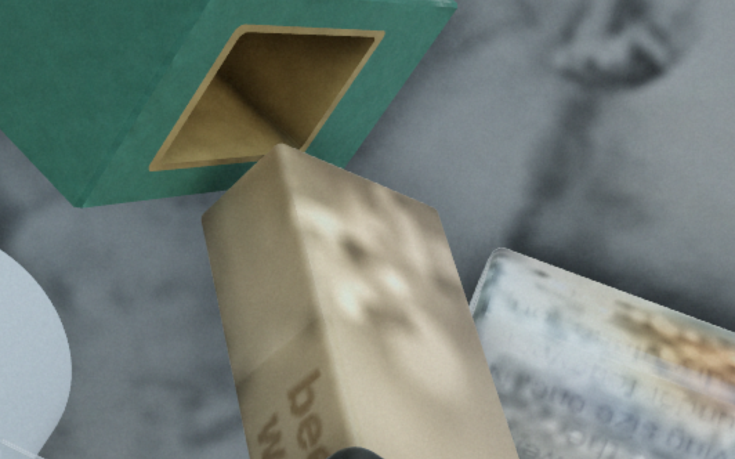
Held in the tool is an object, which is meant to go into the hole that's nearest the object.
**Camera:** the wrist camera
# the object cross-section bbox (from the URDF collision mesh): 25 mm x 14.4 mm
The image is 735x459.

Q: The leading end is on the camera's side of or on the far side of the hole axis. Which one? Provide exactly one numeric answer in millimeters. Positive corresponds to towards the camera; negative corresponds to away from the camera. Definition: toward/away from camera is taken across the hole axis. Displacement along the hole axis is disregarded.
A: -12.0
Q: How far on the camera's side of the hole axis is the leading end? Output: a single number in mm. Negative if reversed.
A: -12.0
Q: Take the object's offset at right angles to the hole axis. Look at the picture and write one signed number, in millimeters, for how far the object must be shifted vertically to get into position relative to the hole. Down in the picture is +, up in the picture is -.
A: -5.4 mm
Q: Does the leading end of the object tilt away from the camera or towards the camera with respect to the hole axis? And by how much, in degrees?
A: away, 22.2°
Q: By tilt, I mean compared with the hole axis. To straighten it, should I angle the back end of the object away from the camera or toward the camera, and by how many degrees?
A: Away from the camera, 22.2 degrees
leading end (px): [320, 210]
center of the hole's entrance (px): [273, 97]
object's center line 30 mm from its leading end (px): [381, 436]
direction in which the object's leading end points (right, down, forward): [-0.20, -0.78, 0.59]
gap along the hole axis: 8.6 mm
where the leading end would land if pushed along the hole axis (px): [270, 162]
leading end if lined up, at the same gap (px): [326, 148]
